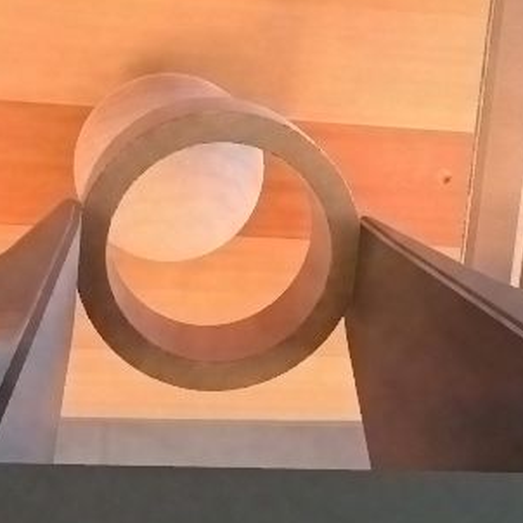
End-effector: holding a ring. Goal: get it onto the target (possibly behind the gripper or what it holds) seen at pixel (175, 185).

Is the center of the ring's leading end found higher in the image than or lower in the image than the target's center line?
higher
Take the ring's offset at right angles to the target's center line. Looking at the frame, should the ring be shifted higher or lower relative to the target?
Lower
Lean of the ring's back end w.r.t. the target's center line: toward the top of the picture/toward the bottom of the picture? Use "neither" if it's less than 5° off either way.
neither
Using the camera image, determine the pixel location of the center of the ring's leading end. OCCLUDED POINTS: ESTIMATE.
(210, 226)
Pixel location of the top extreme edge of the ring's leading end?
(209, 96)
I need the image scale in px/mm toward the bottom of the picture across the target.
5.0
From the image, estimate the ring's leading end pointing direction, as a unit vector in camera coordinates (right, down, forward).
[-0.13, -0.15, 0.98]
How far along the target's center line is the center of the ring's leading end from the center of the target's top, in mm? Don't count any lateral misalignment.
Hard to tell when looking along the axis: about 37 to 58 mm. A side view would settle it.
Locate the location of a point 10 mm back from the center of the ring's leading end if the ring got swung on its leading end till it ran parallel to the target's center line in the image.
(217, 243)
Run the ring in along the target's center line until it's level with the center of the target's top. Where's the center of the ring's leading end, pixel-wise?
(189, 172)
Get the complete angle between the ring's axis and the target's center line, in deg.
1°
